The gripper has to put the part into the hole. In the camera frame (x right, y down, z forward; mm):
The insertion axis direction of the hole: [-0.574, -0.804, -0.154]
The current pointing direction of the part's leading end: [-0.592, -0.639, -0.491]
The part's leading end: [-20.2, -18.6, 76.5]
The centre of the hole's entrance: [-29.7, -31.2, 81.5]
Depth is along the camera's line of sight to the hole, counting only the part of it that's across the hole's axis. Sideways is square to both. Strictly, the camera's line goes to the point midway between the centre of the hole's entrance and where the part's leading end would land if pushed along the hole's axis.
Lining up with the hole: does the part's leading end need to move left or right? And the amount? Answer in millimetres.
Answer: 0.1 mm right
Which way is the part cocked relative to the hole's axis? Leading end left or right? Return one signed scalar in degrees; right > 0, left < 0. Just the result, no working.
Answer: -8
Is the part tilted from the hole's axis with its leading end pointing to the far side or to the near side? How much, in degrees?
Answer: 20° to the near side
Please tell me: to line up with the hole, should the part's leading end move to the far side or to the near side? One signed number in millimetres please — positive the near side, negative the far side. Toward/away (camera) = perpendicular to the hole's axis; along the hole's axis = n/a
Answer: -7.3
